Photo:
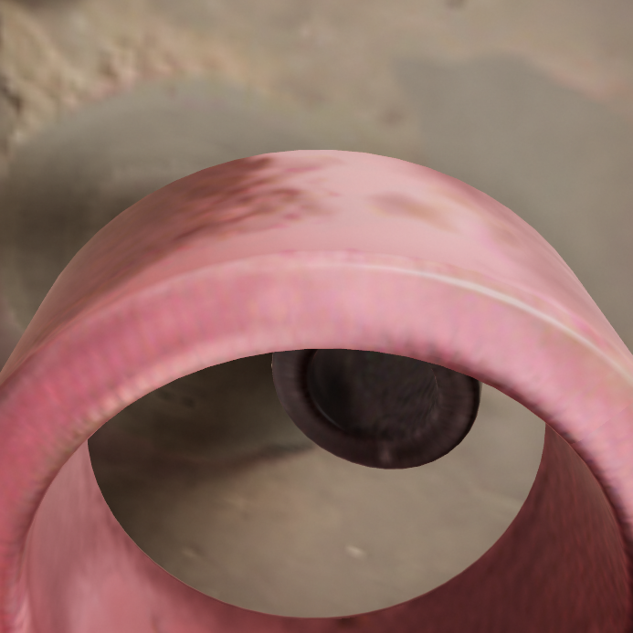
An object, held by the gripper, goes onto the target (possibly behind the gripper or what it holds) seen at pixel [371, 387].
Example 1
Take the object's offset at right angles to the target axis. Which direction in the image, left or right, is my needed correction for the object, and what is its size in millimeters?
Right, 4.6 mm
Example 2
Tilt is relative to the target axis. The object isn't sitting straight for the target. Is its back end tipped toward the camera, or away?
Toward
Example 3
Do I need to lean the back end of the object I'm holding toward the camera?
No.
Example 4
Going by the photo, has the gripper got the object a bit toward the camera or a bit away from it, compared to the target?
A bit toward the camera, 1.2 mm.
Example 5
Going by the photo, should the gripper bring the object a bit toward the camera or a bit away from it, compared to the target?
A bit away from the camera, 1.2 mm.
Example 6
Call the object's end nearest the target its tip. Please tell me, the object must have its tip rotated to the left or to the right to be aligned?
To the right.
